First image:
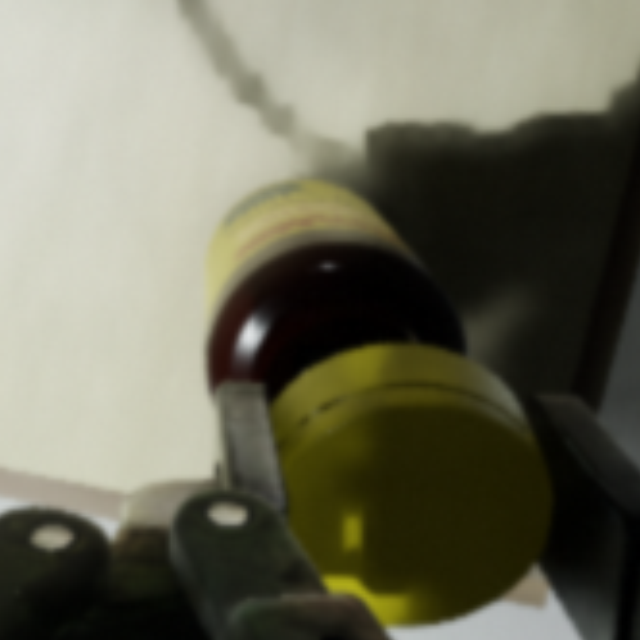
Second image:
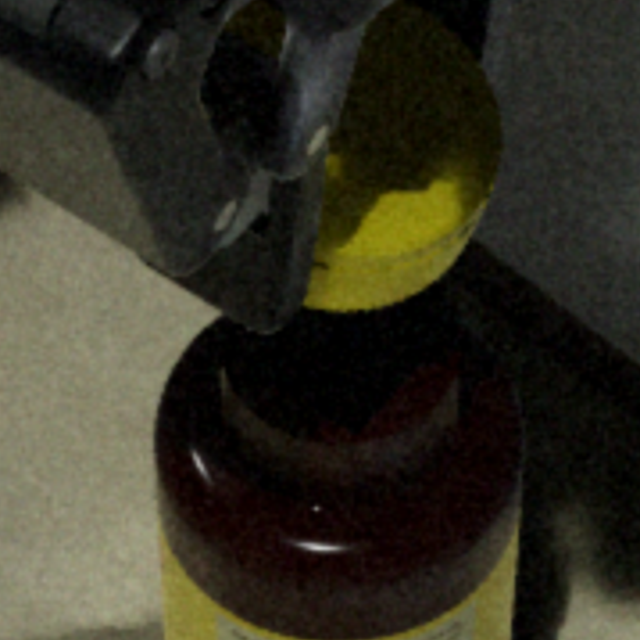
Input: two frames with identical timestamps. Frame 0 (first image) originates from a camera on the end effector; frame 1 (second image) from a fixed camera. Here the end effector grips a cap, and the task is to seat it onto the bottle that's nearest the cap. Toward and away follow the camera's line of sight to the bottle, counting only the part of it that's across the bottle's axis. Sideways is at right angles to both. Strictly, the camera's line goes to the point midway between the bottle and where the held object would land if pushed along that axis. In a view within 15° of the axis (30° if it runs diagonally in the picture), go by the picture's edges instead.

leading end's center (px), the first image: [389, 458]
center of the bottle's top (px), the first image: [350, 405]
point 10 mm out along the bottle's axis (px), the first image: [358, 425]
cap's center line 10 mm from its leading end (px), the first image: [402, 502]
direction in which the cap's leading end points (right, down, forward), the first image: [0.05, -0.41, 0.91]
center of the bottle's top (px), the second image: [340, 343]
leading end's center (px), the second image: [324, 170]
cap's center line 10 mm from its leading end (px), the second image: [343, 130]
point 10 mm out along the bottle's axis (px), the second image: [341, 298]
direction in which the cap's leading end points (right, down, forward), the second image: [-0.28, 0.49, 0.83]
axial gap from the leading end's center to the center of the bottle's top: 33.2 mm
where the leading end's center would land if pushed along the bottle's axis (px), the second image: [323, 323]
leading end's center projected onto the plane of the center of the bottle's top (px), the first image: [359, 385]
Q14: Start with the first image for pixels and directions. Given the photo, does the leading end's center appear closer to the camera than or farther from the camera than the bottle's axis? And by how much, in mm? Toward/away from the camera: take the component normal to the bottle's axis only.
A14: 2.8 mm closer
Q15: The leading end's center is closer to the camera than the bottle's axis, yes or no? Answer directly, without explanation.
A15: yes
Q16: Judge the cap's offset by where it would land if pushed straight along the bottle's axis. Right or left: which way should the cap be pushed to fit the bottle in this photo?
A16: It should be pushed to the left.
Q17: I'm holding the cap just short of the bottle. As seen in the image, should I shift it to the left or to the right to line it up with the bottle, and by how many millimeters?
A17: To the left, 2.7 mm
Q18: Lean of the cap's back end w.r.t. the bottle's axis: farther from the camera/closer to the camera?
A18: farther
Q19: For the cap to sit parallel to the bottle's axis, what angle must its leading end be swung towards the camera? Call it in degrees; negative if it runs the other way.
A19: -14
